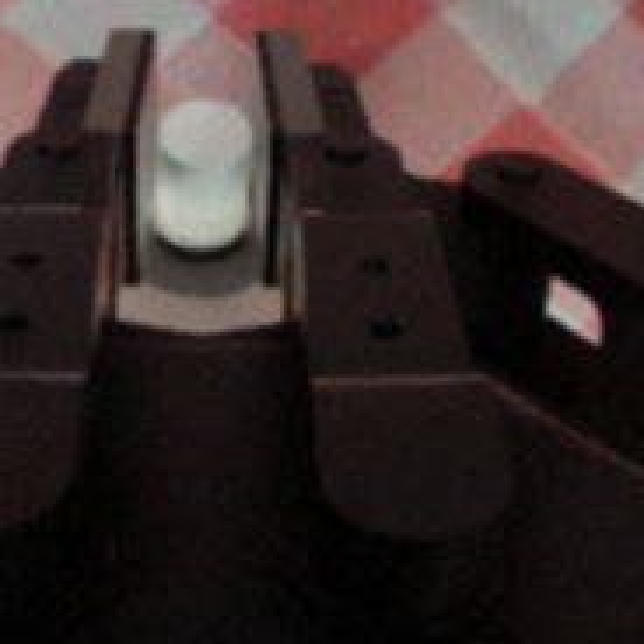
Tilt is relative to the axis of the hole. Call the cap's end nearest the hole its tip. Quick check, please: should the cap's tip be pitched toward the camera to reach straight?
No

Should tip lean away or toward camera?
away

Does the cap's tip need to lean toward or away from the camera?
It needs to lean away from the camera.
